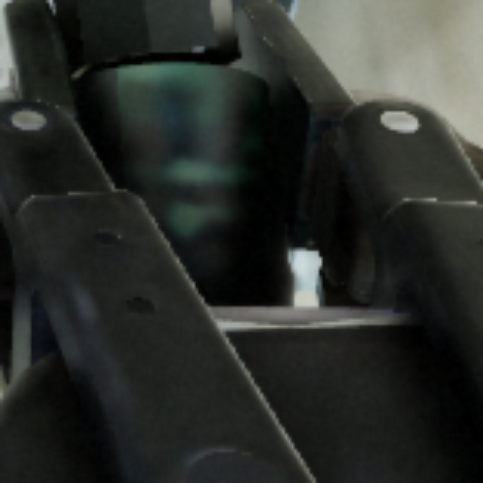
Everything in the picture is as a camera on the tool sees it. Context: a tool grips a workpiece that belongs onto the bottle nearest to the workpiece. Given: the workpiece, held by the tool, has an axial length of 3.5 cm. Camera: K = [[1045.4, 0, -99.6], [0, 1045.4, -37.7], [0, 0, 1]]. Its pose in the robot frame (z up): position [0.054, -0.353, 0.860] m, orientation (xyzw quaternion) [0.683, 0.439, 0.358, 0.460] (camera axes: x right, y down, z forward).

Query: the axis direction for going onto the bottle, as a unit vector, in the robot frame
[0.00, 0.00, -1.00]
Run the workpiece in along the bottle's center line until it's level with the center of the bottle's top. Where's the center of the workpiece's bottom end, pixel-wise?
(153, 68)
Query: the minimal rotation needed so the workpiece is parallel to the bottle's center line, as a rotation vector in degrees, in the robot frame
[-4, 7, 0]
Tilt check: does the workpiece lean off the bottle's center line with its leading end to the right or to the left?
right
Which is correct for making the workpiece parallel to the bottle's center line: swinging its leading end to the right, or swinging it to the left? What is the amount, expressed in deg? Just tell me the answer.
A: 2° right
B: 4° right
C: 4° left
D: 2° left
C
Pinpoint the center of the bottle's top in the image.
(150, 69)
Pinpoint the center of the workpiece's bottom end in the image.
(157, 95)
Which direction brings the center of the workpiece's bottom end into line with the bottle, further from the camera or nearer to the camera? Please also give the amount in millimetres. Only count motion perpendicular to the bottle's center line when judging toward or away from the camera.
Hard to tell from this view: somewhere between 3 mm nearer and 7 mm further. A closer look or another angle would help.
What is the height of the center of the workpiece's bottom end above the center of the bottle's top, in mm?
4
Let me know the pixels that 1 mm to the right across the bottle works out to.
7.0
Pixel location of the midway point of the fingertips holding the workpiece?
(135, 57)
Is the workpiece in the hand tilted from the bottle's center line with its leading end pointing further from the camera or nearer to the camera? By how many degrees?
6° further
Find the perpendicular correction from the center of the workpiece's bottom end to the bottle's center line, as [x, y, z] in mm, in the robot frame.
[0.4, -0.4, 0.0]
